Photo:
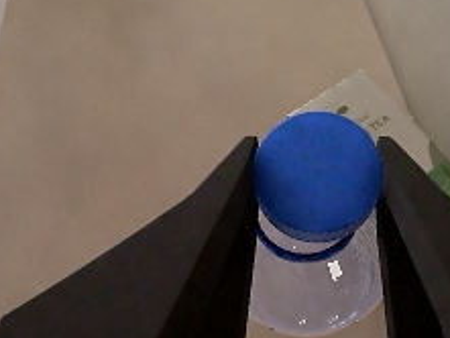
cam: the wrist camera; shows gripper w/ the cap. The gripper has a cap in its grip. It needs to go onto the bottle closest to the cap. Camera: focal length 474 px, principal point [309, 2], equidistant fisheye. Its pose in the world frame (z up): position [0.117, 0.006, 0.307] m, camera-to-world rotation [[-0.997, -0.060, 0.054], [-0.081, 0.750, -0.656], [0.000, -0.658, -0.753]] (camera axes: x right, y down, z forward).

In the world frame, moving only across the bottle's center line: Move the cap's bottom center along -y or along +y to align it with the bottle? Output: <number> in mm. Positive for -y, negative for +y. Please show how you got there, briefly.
Move right ≈ -3.0 mm, along [-1.00, -0.07, 0.00]
Move to the far side ≈ -1.8 mm, along [0.07, -1.00, 0.00]
y: -3.0 × -0.07 + -1.8 × -1.0 = 2.0 mm
Answer: -2.0
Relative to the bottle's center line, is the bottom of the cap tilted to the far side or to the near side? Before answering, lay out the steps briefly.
If it were straight, the cap would be seen about 19° from end-on
It's seen about 15° from end-on
Its rear end leans 19 - 15 = 4° to the near side, so its bottom points to the far side
Answer: far side
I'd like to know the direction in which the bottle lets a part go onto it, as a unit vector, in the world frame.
[0.00, 0.00, -1.00]
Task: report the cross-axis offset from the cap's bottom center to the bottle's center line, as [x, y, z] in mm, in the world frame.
[2.8, 2.0, 0.0]
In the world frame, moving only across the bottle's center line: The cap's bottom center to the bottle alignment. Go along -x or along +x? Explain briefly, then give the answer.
Move right ≈ -3.0 mm, along [-1.00, -0.07, 0.00]
Move to the far side ≈ -1.8 mm, along [0.07, -1.00, 0.00]
x: -3.0 × -1.0 + -1.8 × 0.07 = 2.9 mm
Answer: +x
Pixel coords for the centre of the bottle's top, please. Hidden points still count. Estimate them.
[304, 195]
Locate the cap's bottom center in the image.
[317, 183]
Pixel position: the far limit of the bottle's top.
[305, 148]
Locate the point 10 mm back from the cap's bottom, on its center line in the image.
[317, 172]
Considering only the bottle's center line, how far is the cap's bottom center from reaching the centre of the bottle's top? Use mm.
4.1 mm
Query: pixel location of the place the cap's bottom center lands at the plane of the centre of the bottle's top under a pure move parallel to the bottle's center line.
[316, 188]
